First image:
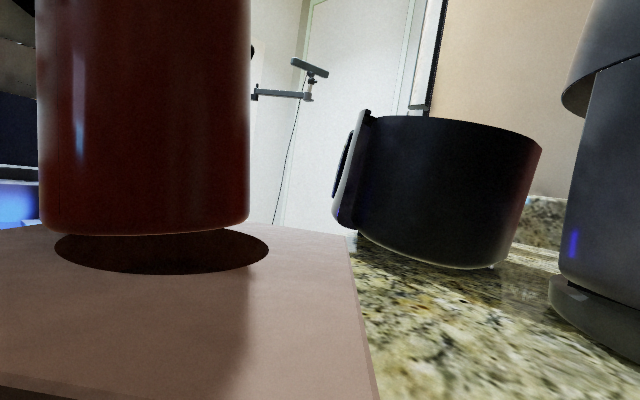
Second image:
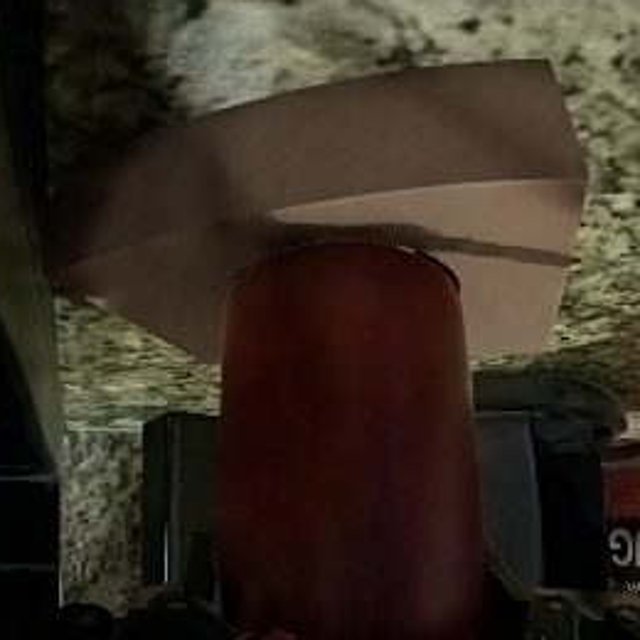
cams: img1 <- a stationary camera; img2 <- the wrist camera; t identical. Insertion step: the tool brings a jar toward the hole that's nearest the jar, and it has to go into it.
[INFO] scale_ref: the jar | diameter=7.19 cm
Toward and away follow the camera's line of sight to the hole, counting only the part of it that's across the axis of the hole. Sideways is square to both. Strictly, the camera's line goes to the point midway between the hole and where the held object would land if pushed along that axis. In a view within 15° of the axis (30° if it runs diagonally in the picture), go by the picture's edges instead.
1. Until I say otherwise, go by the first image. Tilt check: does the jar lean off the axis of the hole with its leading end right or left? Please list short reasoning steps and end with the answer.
Leading end at (161, 223)
50 mm back along its center line: (160, 103)
If it were straight, that would be at (174, 103)
The difference has a component of 14.1 px left
At about 2.84 px/mm, that's 14.1 / 2.84 = 5.0 mm
Its back end leans asin(5.0 / 50) = 6° that way, so its leading end points right
Answer: right
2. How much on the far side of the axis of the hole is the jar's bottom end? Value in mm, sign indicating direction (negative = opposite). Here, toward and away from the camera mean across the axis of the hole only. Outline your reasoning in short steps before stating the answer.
The first image: leading end at (161, 223), hole at (178, 241)
The second image: leading end at (342, 303), hole at (344, 297)
Let g be the gap along the axis, d the offset away from the first image's camera, and s the offset to the right in the first image
s ≈ -6.9 mm
In the first image it looks 7.2 mm out along the axis: 0.97 g + 0.26 d + 0.01 s = 7.2
In the second image it looks -0.9 mm across the axis (right is positive): 0.73 d + 0.68 s = -0.9
Solving: g = 6.1 mm, d = 5.2 mm
Answer: 5.2
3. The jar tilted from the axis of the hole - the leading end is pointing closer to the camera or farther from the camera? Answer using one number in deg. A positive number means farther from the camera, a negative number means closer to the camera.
-6
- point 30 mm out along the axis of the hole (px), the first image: (186, 170)
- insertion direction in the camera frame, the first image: [-0.15, 0.99, 0.07]
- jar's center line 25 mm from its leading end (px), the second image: (345, 376)
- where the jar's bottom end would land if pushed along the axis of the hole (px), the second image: (341, 286)
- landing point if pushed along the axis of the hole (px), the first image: (160, 238)
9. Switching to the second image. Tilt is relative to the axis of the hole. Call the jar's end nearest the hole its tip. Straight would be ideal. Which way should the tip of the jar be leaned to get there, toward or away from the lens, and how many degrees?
Toward the lens, 8°
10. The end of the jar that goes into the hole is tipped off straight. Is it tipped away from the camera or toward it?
away
